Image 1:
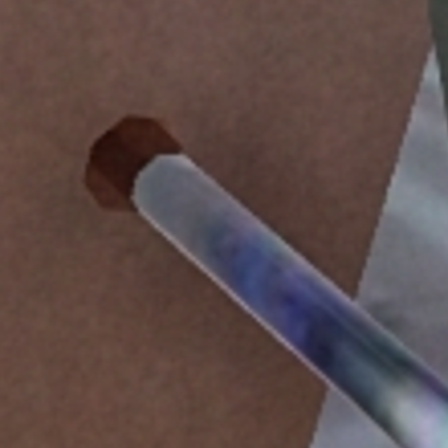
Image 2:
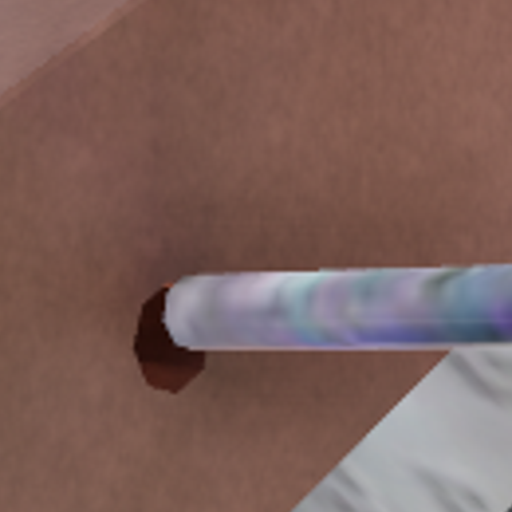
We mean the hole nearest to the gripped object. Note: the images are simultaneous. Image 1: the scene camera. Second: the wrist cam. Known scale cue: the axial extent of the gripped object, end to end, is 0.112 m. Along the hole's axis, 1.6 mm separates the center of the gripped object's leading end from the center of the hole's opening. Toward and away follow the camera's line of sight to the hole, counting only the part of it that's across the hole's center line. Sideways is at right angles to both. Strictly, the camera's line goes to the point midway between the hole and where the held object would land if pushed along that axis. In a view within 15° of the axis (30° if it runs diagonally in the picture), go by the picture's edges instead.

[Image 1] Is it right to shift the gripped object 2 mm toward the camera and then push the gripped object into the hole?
No. Swing the gripped object's back end 5 degrees toward the camera, pivoting on its leading end. Then make that move, and push it straight in.
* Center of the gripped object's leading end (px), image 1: [162, 185]
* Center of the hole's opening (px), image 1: [132, 163]
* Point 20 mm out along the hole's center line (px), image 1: [281, 307]
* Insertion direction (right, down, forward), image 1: [-0.42, -0.41, 0.81]
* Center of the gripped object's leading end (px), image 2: [189, 312]
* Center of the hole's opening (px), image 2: [172, 337]
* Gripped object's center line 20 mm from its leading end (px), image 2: [424, 308]
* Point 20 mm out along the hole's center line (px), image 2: [409, 368]
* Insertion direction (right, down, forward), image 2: [-0.72, 0.06, 0.69]
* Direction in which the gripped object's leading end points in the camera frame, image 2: [-0.71, 0.16, 0.69]
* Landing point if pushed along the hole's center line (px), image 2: [171, 310]
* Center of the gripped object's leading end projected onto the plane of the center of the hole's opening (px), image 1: [151, 174]
